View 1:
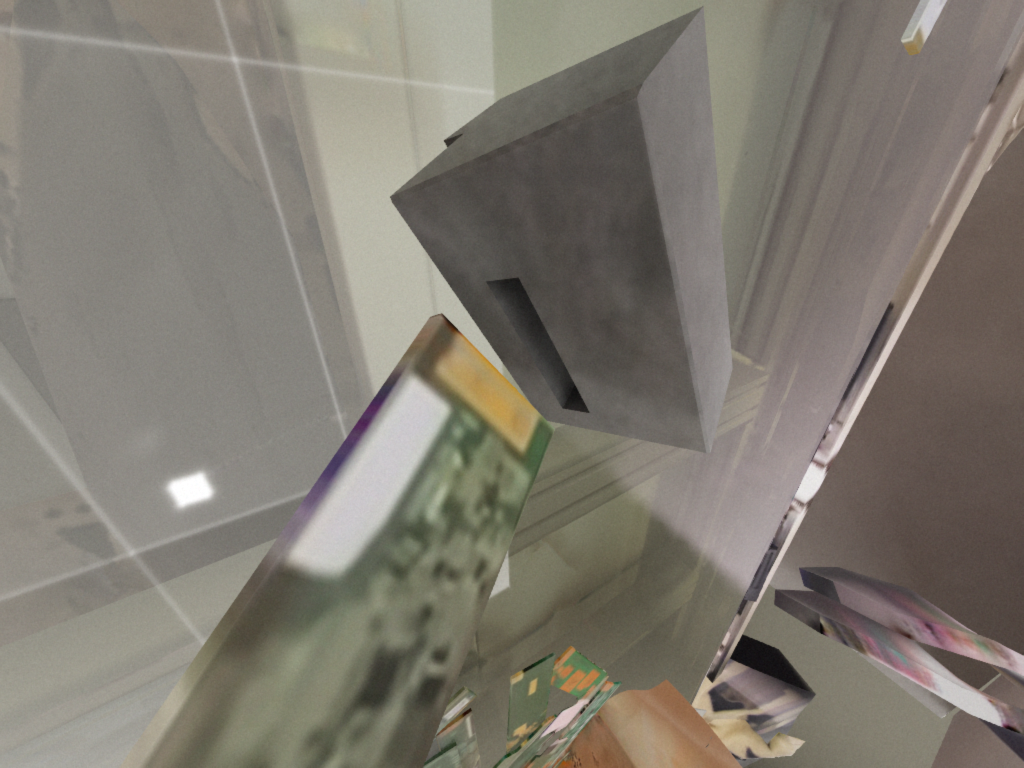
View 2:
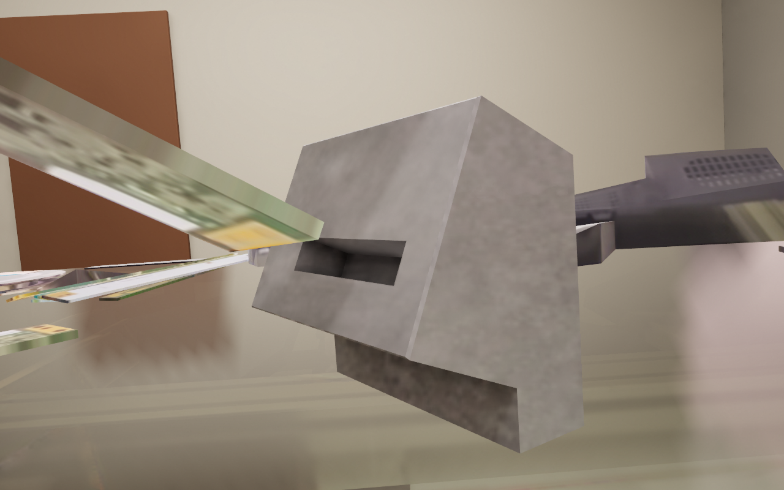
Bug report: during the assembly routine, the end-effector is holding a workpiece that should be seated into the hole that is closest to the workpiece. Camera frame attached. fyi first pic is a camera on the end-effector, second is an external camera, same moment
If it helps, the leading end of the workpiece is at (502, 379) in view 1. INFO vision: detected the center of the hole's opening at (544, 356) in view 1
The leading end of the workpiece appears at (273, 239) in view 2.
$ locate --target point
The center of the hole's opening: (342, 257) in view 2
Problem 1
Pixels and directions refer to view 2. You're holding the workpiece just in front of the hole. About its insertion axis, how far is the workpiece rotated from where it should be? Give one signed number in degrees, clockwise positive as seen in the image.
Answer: -7°

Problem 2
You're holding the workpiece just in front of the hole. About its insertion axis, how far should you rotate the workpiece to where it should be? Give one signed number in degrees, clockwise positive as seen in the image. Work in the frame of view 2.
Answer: +7°

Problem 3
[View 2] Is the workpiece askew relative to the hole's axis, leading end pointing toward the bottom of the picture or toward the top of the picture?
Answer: down

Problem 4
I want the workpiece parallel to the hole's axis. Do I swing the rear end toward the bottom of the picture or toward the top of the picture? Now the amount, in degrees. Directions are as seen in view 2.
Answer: down, 5°

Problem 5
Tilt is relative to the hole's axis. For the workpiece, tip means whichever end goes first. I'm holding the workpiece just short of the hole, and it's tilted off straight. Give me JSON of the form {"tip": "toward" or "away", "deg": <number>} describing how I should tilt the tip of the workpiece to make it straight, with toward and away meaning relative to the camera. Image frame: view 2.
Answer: {"tip": "toward", "deg": 2}

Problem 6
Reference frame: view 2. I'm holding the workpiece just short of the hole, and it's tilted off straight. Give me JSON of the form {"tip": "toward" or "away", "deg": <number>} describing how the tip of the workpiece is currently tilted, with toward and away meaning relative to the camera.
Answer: {"tip": "away", "deg": 2}

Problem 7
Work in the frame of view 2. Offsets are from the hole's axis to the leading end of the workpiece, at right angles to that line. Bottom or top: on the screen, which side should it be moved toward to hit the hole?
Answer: top

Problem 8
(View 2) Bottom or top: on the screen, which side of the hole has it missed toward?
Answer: bottom

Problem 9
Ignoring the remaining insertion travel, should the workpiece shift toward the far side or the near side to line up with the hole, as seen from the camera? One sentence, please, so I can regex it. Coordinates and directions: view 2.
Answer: It should shift toward the near side.
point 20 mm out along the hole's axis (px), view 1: (506, 420)
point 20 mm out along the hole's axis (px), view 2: (262, 229)
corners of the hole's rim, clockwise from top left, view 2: (304, 237), (406, 240), (393, 285), (293, 270)
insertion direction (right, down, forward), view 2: [0.78, 0.31, 0.54]
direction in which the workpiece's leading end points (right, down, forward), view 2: [0.73, 0.39, 0.55]
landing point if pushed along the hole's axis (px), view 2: (326, 258)
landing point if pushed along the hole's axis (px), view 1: (530, 333)

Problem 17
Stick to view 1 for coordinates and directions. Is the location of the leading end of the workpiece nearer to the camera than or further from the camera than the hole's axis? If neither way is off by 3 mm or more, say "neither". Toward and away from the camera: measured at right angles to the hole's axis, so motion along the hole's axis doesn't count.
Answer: nearer

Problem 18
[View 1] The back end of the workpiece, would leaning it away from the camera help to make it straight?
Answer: Yes

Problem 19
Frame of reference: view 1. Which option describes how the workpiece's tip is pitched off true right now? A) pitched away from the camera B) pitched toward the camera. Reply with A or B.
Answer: A
